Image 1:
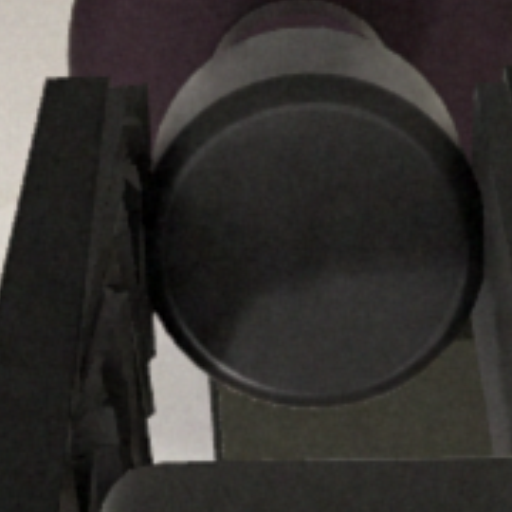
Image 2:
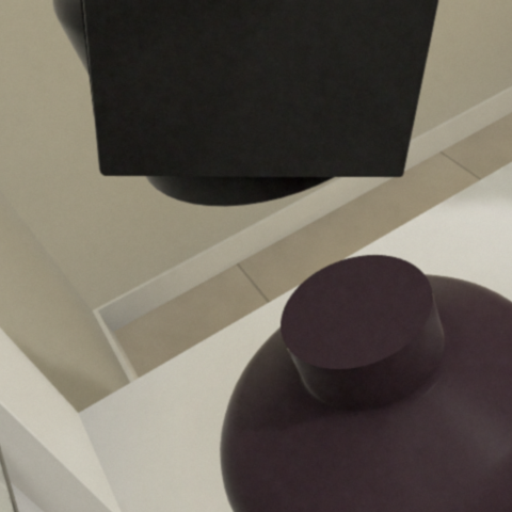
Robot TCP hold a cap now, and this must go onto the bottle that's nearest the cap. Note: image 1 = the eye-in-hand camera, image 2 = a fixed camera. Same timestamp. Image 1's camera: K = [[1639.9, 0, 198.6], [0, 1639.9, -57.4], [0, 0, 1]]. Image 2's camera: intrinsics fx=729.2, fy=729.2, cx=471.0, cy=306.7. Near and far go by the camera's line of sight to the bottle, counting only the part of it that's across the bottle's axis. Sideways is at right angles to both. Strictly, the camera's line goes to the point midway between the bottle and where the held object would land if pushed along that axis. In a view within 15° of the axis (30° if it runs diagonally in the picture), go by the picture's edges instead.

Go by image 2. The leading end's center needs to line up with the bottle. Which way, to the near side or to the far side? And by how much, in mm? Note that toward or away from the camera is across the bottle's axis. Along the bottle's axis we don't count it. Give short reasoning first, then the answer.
Image 2: leading end at (272,126), bottle at (356,307)
Image 1: leading end at (306,178), bottle at (302,111)
Let g be the gap along the axis, d the offset away from image 2's camera, and s the offset to the right in image 2
s ≈ -2.0 mm
In image 2 it looks 26.1 mm out along the axis: 0.73 g + 0.69 d + 0.01 s = 26.1
In image 1 it looks -0.1 mm across the axis (right is positive): 1.0 d - 0.06 s = -0.1
Solving: g = 36.0 mm, d = -0.2 mm
Final answer: Far side, 0.2 mm
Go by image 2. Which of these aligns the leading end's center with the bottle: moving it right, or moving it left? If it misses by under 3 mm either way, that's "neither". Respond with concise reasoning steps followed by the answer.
Leading end at (272,126), bottle at (356,307)
Gap along the axis ≈ 36.2 mm
Pushed straight on, it lands at (345,312)
Its miss has a component of 11.9 px left
Scale that way ≈ 6.06 px/mm
Offset = 11.9 / 6.06 = 2.0 mm
Final answer: neither
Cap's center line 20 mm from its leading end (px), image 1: (311,240)
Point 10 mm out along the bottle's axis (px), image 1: (303,131)
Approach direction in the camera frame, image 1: [0.04, -0.15, 0.99]
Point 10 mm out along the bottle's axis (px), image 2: (340,264)
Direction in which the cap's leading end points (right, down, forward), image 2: [0.14, 0.69, 0.72]
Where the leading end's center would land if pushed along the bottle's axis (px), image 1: (300,96)
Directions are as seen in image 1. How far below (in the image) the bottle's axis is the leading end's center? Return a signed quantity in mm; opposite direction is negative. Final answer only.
-2.0
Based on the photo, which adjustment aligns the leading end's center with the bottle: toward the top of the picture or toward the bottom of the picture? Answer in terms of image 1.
Down
